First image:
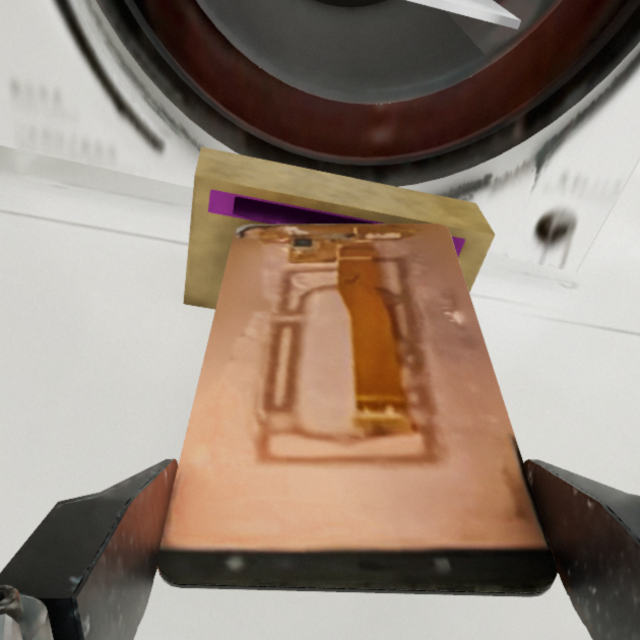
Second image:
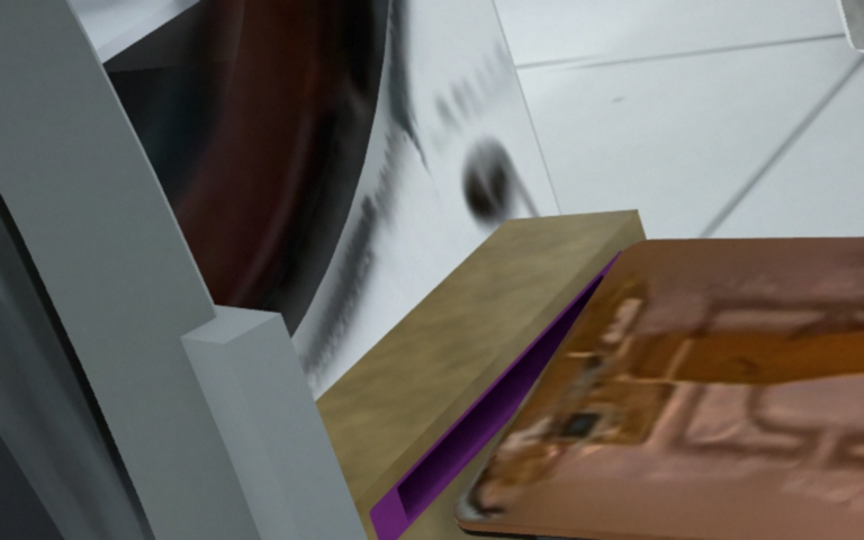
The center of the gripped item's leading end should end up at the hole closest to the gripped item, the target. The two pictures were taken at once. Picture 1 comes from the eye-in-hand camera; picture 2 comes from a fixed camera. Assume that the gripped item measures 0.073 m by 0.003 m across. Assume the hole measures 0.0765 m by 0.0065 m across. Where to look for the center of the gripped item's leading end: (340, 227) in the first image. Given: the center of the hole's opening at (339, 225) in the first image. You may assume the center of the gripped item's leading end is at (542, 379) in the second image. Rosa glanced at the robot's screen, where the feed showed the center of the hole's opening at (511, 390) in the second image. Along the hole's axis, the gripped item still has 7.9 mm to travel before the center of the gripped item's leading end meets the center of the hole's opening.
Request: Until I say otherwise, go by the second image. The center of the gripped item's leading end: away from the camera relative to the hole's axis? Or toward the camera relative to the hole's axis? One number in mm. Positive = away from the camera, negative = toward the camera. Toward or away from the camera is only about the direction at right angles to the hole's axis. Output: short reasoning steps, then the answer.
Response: The second image: leading end at (542, 379), hole at (511, 390)
The first image: leading end at (340, 227), hole at (339, 225)
Let g be the gap along the axis, d the offset away from the second image's camera, and s the offset downward in the second image
s ≈ -1.8 mm
In the second image it looks 5.5 mm out along the axis: 0.84 g + 0.55 d = 5.5
In the first image it looks 0.3 mm across the axis (right is positive): 0.59 d - 0.81 s = 0.3
Solving: g = 7.8 mm, d = -2.0 mm
Final answer: -2.0

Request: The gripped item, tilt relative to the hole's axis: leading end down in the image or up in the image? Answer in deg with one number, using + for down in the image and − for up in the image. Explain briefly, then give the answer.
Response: Leading end at (542, 379)
50 mm back along its center line: (798, 386)
If it were straight, that would be at (803, 369)
The difference has a component of 16.6 px down in the image
At about 6.21 px/mm, that's 16.6 / 6.21 = 2.7 mm
Its tail end leans asin(2.7 / 50) = 3° that way, so its leading end points up in the image
Final answer: -3

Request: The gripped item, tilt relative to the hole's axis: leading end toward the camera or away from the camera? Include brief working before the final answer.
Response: Leading end at (542, 379)
50 mm back along its center line: (798, 386)
If it were straight, that would be at (803, 369)
The difference has a component of 5.9 px toward the camera
At about 2.86 px/mm, that's 5.9 / 2.86 = 2.1 mm
Its tail end leans asin(2.1 / 50) = 2° that way, so its leading end points away from the camera
Final answer: Away

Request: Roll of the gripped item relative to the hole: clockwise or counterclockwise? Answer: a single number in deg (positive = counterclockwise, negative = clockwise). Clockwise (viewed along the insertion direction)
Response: +12

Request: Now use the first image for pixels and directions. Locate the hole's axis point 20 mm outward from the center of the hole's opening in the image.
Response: (344, 250)

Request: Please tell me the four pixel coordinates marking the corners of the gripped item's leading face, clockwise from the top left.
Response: (241, 223), (441, 222), (439, 231), (242, 232)

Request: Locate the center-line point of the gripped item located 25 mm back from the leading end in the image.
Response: (341, 261)

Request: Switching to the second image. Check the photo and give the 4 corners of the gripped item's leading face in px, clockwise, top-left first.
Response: (623, 245), (629, 258), (454, 524), (447, 511)

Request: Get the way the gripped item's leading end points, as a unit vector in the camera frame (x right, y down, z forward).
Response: [-0.80, 0.00, 0.61]

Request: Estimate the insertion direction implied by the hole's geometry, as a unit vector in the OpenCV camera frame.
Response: [-0.82, 0.05, 0.57]

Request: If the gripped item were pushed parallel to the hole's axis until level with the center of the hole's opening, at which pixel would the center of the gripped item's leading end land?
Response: (504, 380)

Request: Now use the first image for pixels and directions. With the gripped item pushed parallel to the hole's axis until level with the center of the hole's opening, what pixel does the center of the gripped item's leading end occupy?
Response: (338, 218)
